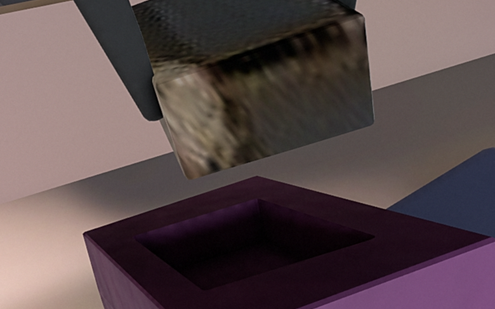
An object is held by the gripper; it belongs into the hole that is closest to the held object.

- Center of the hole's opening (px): [236, 236]
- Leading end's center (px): [242, 106]
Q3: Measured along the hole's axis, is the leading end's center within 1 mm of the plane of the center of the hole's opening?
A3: No
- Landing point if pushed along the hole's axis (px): [265, 234]
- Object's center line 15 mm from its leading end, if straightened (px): [227, 29]
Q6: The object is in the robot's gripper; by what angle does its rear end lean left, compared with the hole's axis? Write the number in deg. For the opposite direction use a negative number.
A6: 1
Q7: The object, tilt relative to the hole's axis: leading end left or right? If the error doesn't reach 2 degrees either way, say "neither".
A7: neither
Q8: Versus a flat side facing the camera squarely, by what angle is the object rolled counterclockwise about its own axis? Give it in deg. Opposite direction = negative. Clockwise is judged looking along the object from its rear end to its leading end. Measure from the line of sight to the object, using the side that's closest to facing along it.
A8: 12
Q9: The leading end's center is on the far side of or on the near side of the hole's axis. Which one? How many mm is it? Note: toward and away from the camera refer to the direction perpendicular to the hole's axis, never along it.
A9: 2 mm to the near side
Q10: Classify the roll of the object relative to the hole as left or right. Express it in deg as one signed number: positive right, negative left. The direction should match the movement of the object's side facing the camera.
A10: -14
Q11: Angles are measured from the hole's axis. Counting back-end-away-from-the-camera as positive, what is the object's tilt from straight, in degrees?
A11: -20 degrees
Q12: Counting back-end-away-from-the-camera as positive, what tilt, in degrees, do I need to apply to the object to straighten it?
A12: 20 degrees
